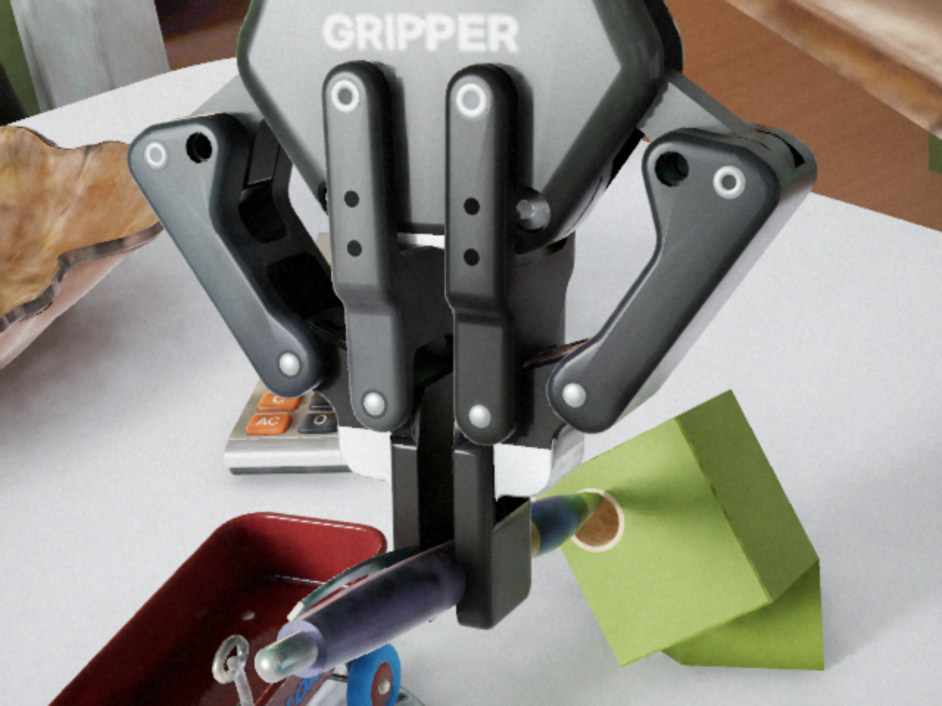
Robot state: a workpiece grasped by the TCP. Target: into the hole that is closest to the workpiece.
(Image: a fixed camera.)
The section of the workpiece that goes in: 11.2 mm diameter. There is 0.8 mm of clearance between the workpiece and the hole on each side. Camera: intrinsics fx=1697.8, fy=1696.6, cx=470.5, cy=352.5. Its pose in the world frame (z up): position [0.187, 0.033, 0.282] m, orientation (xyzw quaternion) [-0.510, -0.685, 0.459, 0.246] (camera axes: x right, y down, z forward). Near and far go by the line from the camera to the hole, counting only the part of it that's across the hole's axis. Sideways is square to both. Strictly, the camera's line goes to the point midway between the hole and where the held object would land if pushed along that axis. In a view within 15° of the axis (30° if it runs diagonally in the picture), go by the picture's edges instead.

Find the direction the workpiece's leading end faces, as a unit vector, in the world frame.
[-0.93, 0.07, -0.36]
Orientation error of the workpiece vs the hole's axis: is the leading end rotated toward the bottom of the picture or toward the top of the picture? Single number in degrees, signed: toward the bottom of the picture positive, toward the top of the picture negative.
1
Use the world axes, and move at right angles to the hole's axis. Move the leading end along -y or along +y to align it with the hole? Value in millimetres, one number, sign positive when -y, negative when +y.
1.8
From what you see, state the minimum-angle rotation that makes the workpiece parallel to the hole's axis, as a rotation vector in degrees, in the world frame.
[0, 1, 0]
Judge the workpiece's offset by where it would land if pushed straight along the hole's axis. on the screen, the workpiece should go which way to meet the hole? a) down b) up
a
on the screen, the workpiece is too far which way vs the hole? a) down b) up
b
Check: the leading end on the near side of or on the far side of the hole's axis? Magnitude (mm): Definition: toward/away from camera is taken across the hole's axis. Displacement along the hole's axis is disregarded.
Near side, 4.8 mm
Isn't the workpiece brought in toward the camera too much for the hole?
Yes
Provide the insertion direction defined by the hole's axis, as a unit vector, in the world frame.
[-0.94, 0.06, -0.35]
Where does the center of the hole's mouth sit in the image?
[593, 520]
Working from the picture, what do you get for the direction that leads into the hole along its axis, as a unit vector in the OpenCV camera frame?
[0.44, -0.13, 0.89]
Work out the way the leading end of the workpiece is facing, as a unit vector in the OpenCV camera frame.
[0.44, -0.12, 0.89]
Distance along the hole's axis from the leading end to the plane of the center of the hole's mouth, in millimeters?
2.1 mm
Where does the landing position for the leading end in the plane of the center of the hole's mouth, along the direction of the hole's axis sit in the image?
[601, 495]
